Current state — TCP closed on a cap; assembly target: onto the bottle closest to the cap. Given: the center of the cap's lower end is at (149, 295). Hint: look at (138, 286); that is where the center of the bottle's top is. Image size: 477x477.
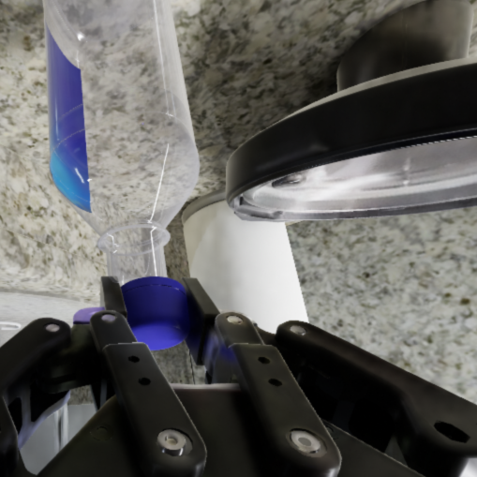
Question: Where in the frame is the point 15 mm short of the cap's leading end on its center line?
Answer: (152, 327)
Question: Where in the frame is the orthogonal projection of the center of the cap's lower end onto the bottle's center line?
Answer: (139, 296)
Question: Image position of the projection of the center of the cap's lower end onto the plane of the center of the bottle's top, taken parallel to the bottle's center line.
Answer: (148, 285)
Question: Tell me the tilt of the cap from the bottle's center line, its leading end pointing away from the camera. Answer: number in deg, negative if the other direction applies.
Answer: 16
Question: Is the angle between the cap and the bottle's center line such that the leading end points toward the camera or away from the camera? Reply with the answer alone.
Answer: Away
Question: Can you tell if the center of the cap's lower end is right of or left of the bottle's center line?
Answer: Right
